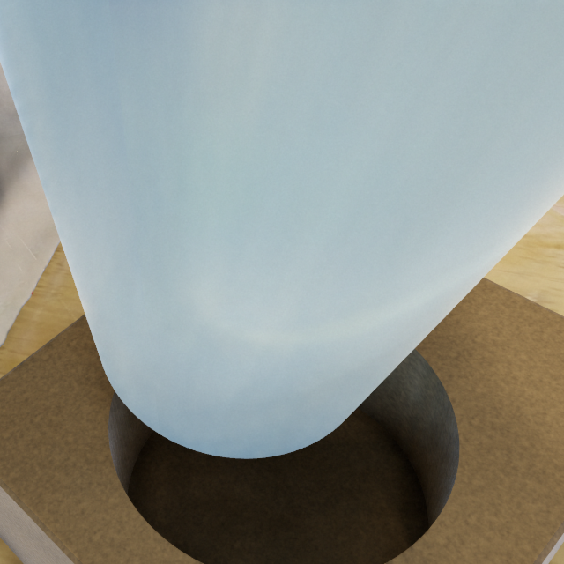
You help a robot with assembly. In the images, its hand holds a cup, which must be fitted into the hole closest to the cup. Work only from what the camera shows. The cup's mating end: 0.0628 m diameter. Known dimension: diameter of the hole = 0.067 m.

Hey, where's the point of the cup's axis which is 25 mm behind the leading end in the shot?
[249, 255]
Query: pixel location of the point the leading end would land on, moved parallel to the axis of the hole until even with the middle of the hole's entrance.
[233, 367]
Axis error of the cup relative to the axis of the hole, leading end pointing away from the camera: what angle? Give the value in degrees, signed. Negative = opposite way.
8
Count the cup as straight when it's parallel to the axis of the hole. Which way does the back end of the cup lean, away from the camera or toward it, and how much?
Toward the camera, 8 degrees.
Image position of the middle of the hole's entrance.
[276, 416]
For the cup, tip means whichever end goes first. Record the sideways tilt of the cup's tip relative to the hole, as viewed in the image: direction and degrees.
Left, 7°
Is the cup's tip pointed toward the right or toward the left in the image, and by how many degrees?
Toward the left, 7°
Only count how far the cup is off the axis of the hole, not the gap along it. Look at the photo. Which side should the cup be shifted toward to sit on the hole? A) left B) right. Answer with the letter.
B
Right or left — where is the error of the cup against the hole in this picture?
Left
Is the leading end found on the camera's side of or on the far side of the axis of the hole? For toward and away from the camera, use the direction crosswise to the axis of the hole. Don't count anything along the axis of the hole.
far side
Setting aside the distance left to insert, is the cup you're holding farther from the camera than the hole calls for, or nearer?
Farther
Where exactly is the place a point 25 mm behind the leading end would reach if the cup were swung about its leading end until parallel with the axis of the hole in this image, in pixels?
[231, 239]
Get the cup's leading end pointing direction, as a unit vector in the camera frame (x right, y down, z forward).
[0.01, 0.58, 0.81]
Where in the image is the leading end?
[233, 331]
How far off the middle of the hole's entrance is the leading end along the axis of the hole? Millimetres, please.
12 mm
